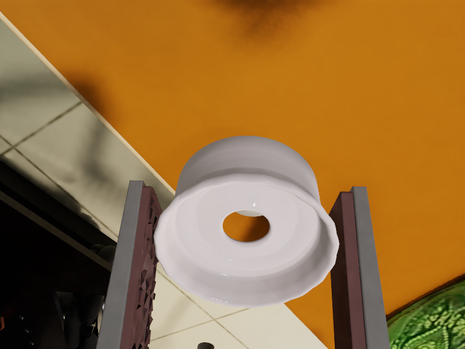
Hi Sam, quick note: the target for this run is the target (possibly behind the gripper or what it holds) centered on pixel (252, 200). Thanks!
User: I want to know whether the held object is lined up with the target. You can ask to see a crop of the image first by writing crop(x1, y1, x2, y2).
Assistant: crop(130, 90, 360, 320)
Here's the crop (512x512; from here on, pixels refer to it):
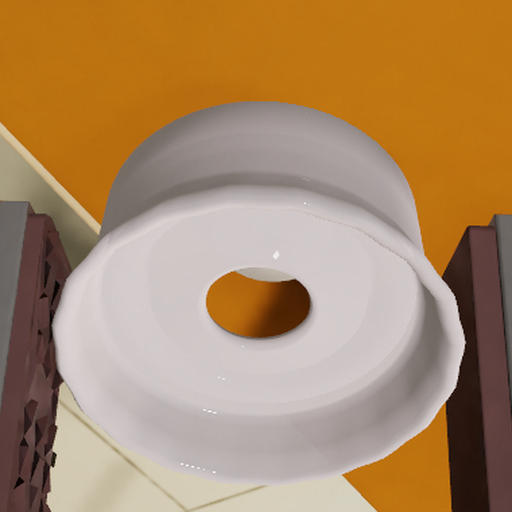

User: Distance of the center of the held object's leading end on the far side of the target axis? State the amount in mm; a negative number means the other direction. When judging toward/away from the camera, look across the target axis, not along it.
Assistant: -3.4

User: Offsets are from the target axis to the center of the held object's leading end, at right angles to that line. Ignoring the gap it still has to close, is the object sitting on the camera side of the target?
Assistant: Yes

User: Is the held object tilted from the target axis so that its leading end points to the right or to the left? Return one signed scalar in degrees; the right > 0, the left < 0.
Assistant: -0.3

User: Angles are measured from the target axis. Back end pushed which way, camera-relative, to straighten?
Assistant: Away from the camera.

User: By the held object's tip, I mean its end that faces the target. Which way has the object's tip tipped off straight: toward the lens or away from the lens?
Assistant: Away from the lens, by 3.2°.
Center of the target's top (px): (272, 245)
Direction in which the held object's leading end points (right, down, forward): [0.05, -0.59, 0.80]
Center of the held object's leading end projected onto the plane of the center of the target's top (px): (260, 226)
